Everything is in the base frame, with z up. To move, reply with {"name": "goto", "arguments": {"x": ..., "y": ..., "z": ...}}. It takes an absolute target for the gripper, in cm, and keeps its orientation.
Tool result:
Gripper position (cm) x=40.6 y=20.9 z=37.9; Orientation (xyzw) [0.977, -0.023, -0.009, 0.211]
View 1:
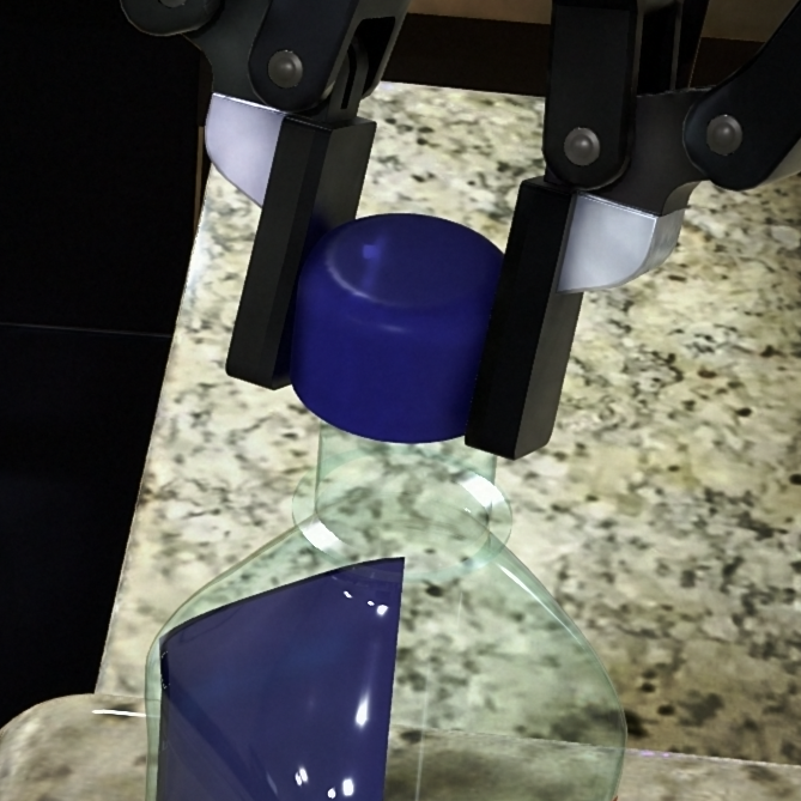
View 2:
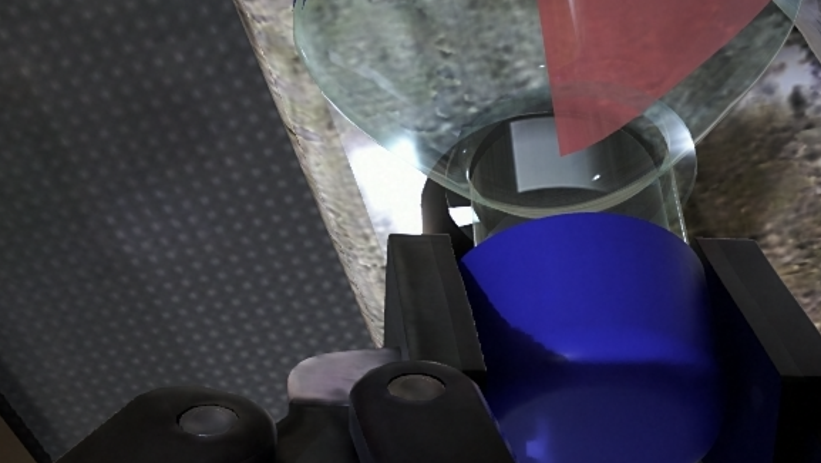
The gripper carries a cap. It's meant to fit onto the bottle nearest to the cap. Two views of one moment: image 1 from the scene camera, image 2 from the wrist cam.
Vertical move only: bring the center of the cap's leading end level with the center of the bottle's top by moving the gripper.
{"name": "goto", "arguments": {"x": 40.6, "y": 20.9, "z": 37.2}}
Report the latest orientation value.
[0.977, -0.023, -0.009, 0.211]
